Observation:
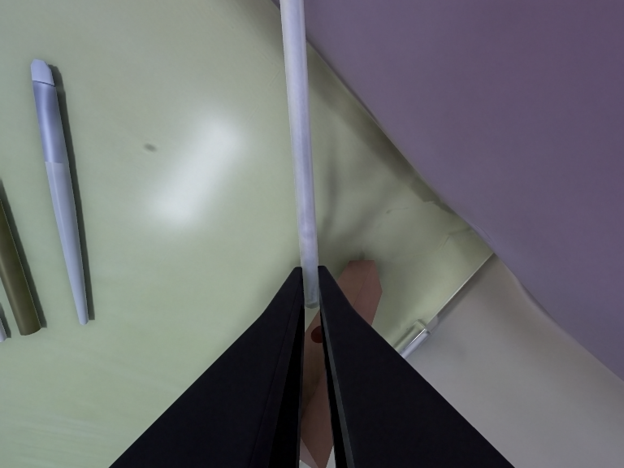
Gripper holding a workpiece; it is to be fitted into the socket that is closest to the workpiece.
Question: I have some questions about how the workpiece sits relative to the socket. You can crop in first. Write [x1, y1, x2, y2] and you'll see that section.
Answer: [260, 240, 420, 400]
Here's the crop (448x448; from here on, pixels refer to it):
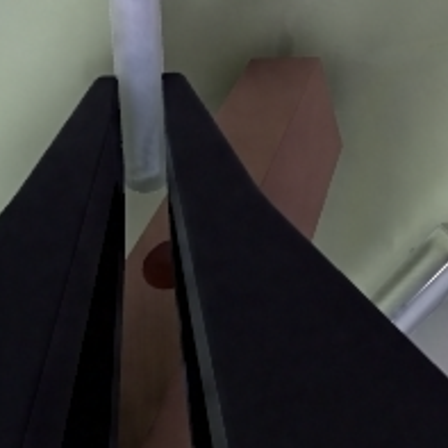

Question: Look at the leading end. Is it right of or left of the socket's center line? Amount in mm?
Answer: right, 1.2 mm

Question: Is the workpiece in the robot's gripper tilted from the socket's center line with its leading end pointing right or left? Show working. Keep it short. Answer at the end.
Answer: Leading end at (146, 184)
20 mm back along its center line: (138, 68)
If it were straight, that would be at (104, 79)
The difference has a component of 36.3 px right
At about 6.66 px/mm, that's 36.3 / 6.66 = 5.5 mm
Its tail end leans asin(5.5 / 20) = 16° that way, so its leading end points left
So: left

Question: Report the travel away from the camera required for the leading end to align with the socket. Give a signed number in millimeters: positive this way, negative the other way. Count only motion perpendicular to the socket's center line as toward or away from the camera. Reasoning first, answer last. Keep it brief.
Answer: Leading end at (146, 184), socket at (171, 262)
Gap along the axis ≈ 20.1 mm
Pushed straight in, it lands at (184, 276)
Its miss has a component of 17.7 px toward the camera
Scale that way ≈ 4.45 px/mm
Offset = 17.7 / 4.45 = 4.0 mm
So: 4.0

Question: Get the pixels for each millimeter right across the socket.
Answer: 5.7

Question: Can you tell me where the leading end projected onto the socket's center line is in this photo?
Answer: (134, 173)
